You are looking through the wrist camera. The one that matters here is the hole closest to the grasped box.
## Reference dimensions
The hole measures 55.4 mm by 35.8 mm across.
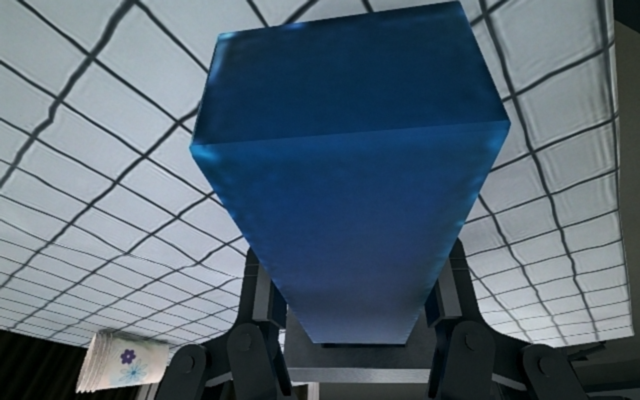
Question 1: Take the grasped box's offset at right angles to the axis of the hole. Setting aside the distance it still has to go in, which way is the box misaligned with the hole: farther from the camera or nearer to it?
Nearer

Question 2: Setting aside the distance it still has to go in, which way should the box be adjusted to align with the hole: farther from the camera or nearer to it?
Farther

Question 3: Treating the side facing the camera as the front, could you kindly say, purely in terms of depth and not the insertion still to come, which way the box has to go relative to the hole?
Toward the back

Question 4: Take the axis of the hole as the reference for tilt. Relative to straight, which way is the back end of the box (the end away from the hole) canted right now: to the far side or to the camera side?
Camera side

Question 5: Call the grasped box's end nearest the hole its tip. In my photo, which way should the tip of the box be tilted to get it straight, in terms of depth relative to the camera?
Toward the camera

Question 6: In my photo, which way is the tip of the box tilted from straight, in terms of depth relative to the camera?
Away from the camera

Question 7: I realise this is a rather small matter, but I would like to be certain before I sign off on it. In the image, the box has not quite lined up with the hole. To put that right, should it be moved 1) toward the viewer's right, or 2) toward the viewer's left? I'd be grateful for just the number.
1
